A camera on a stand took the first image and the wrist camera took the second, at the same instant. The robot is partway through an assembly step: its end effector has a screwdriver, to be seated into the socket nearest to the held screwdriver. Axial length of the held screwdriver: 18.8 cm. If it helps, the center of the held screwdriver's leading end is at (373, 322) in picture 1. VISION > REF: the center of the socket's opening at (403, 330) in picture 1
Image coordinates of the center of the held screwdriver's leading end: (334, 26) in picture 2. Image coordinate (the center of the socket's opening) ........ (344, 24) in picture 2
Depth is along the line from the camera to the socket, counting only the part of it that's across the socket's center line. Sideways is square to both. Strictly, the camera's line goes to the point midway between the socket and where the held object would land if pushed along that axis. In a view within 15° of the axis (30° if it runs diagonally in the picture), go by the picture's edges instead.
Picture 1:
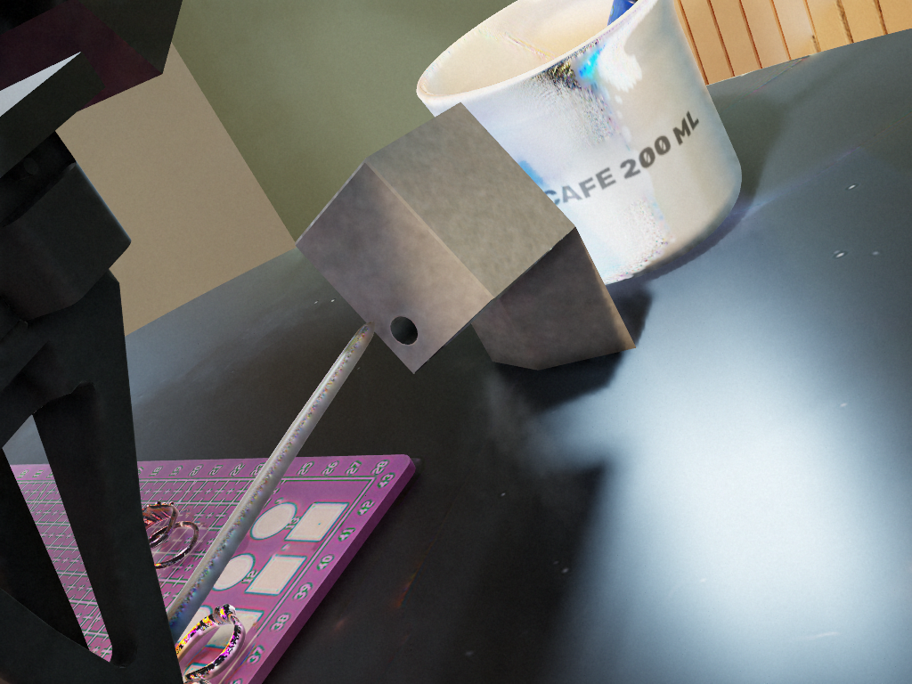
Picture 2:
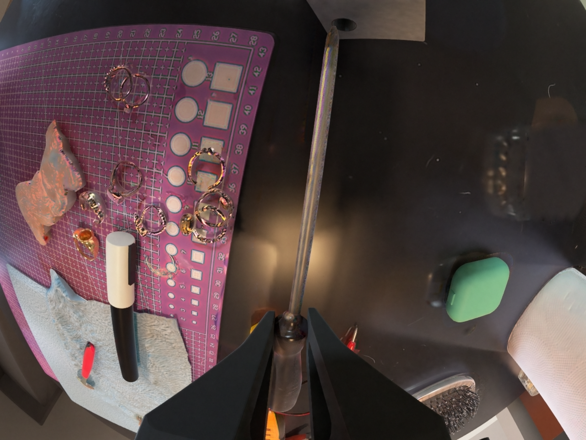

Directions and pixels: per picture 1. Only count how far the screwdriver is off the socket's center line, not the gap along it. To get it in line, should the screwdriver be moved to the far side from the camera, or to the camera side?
To the camera side, 1.6 mm.

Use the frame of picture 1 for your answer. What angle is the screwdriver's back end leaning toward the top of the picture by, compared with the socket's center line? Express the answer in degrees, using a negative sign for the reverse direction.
-12.4

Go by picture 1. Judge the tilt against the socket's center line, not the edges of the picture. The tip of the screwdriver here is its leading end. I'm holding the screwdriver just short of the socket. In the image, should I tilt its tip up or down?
Down
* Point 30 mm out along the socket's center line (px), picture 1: (334, 387)
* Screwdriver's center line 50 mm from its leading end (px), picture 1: (271, 468)
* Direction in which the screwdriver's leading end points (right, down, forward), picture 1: [0.38, -0.62, 0.69]
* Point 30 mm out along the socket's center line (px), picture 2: (336, 107)
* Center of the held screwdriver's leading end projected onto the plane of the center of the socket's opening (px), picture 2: (335, 14)
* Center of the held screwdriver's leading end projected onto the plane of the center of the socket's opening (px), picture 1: (383, 313)
